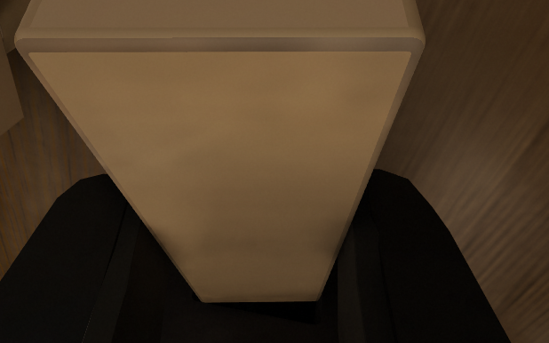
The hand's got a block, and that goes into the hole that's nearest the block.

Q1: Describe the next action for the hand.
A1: Twist the block 11° clockwise, as seen from its rear end. Then push it straight in.
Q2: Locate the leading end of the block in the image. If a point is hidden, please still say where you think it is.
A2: [260, 275]
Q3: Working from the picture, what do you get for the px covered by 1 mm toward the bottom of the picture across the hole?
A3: 3.8
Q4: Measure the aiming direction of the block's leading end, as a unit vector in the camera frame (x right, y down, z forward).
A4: [-0.02, 0.52, 0.85]
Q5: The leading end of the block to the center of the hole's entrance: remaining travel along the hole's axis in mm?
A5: Unclear from nearly end-on: about 0 to 11 mm. A look from the side would settle it.
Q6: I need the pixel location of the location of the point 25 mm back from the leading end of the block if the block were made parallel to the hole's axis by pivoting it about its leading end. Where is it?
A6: [260, 246]
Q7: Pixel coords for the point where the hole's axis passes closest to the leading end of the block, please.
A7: [261, 277]
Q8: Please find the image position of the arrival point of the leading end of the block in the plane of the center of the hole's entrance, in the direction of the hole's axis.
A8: [260, 276]
